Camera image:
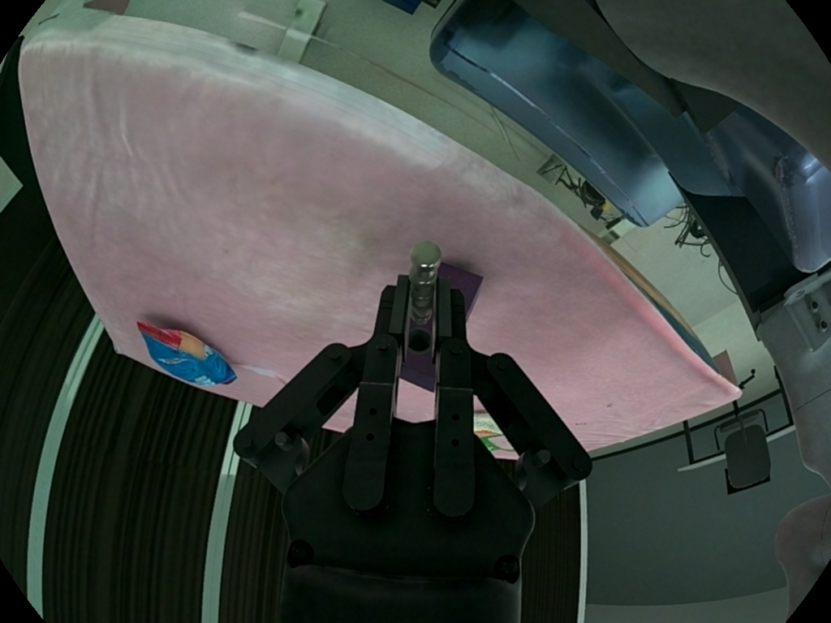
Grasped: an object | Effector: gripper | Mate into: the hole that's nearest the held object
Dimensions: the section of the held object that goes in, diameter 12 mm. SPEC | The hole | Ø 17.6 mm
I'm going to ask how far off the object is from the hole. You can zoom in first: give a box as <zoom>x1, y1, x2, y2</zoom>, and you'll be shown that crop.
<zoom>350, 250, 490, 390</zoom>
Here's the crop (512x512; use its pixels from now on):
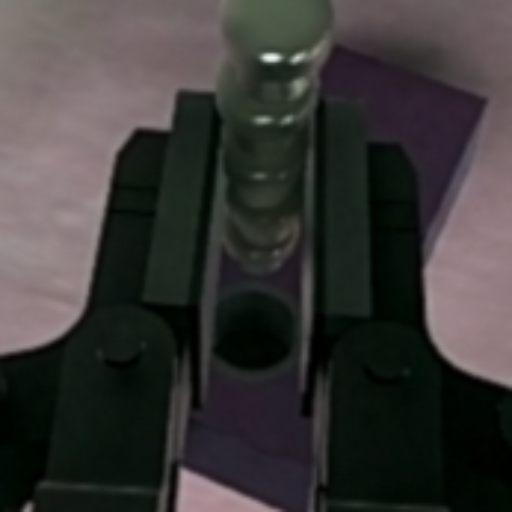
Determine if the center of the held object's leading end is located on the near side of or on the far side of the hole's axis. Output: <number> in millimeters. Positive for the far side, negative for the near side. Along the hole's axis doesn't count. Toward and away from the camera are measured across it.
-4.9
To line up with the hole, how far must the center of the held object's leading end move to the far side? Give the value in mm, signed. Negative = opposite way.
4.9
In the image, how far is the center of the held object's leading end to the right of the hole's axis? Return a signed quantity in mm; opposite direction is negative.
0.7
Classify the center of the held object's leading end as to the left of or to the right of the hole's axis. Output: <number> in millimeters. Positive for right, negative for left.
0.7
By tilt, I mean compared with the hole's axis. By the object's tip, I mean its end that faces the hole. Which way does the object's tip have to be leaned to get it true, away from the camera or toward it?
Toward
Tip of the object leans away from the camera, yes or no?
Yes
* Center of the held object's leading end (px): (259, 252)
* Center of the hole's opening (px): (252, 330)
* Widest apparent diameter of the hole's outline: 92 px
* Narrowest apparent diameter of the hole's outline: 80 px
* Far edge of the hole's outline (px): (253, 290)
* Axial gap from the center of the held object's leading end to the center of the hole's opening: 35.2 mm
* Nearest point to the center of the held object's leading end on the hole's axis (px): (256, 227)
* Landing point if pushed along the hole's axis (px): (254, 352)
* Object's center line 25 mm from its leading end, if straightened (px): (263, 161)
